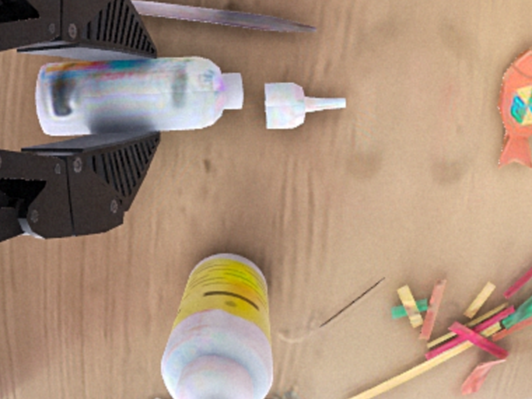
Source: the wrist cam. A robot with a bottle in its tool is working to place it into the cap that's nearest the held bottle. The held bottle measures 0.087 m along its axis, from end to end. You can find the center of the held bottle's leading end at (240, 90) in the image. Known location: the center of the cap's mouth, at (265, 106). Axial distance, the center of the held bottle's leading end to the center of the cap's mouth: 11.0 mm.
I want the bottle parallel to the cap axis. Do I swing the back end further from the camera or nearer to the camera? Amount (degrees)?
10° further

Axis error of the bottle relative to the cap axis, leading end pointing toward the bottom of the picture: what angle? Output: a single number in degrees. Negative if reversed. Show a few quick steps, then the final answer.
Leading end at (240, 90)
50 mm back along its center line: (125, 96)
If it were straight, that would be at (128, 95)
The difference has a component of 1.1 px toward the bottom of the picture
At about 2.31 px/mm, that's 1.1 / 2.31 = 0.5 mm
Its back end leans asin(0.5 / 50) = 1° that way, so its leading end points toward the top of the picture
Answer: -1
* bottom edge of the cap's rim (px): (266, 125)
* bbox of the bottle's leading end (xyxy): [237, 73, 242, 108]
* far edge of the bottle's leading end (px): (237, 91)
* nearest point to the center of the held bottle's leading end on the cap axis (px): (240, 107)
